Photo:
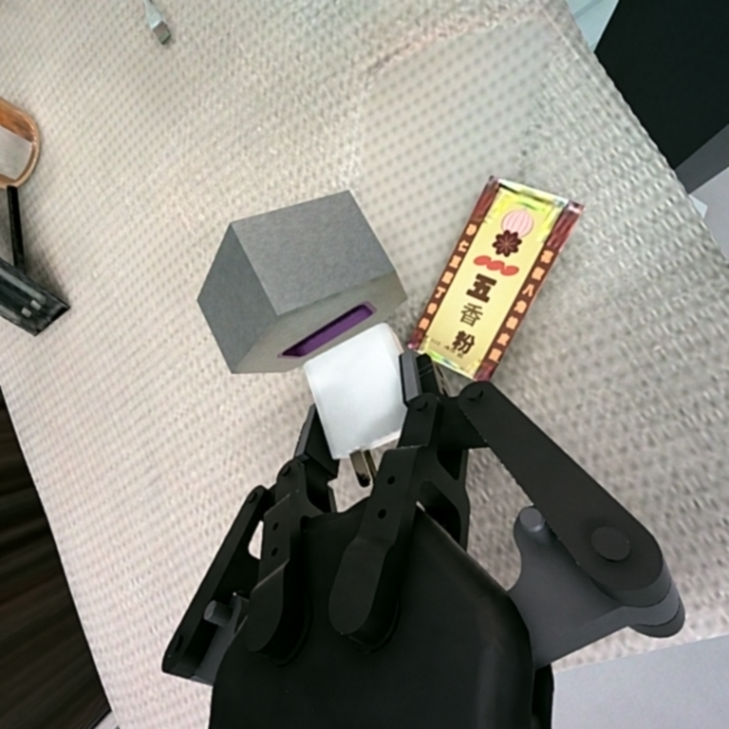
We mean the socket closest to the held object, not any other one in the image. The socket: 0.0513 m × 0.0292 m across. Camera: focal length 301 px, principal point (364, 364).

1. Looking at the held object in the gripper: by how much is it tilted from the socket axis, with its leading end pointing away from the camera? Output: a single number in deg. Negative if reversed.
13.7
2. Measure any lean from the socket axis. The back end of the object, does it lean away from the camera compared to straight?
No
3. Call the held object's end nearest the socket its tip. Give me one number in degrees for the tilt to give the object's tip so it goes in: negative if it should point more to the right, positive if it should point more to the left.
+6.7°
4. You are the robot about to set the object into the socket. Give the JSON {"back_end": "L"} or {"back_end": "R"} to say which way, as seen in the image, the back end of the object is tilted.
{"back_end": "L"}
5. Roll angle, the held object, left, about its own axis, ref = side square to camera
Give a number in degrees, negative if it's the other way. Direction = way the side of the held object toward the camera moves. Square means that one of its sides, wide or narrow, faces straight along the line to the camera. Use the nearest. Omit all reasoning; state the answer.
14.4
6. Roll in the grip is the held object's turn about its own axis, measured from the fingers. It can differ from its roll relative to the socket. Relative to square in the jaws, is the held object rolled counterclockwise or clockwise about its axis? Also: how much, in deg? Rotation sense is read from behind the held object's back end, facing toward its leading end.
Clockwise, 9.9°
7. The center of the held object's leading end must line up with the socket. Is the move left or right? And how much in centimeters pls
Left, 0.62 cm
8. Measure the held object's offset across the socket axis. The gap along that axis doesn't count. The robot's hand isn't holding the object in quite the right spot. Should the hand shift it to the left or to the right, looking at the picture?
It should shift it to the left.
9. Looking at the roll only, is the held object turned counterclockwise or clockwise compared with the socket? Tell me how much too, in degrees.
Clockwise, 0.6°
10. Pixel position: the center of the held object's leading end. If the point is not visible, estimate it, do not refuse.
(351, 350)
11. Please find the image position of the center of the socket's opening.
(329, 333)
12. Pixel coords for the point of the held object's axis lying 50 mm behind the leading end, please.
(385, 438)
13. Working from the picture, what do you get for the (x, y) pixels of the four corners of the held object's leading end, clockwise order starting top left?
(299, 364), (385, 319), (398, 338), (324, 375)
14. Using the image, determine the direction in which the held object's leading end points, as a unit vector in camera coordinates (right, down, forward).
[-0.34, -0.87, 0.36]
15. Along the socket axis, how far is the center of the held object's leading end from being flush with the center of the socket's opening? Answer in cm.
1.43 cm
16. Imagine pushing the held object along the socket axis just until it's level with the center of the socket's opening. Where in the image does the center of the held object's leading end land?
(339, 327)
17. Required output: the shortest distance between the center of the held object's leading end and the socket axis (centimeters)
0.63 cm
